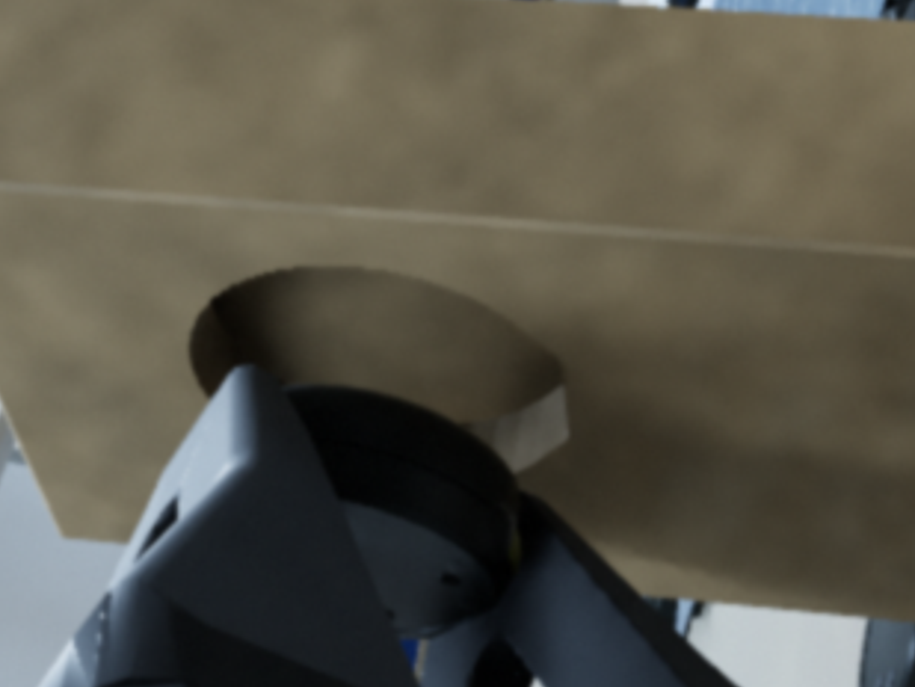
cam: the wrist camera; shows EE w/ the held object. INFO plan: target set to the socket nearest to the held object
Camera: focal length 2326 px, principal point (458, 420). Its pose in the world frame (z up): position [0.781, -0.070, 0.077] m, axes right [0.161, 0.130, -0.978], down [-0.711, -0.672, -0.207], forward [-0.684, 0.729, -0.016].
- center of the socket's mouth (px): (381, 384)
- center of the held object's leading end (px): (372, 442)
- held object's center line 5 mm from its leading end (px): (359, 491)
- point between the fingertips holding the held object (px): (358, 481)
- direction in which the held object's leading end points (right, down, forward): [0.21, -0.87, 0.45]
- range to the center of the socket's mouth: 21.1 cm
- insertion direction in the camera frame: [0.17, -0.82, 0.54]
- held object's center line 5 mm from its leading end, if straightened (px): (361, 489)
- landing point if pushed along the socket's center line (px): (385, 384)
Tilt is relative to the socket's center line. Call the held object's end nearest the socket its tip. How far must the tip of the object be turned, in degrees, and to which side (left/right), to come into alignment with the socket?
2 degrees, left
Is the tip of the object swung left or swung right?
It's swung right.
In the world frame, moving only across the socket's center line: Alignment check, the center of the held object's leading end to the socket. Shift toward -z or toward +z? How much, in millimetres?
0 mm
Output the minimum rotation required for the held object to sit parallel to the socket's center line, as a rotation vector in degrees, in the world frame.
[2, 0, 6]
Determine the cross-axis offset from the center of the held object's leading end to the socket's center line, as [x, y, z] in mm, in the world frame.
[-0.2, 0.1, 0.4]
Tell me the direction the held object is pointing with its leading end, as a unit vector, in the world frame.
[0.34, 0.94, -0.03]
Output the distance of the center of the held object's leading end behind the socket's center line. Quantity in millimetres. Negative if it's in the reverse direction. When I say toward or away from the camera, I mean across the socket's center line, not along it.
0
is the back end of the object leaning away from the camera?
yes
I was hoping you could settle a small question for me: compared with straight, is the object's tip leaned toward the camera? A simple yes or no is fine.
Yes
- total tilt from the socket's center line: 6 deg
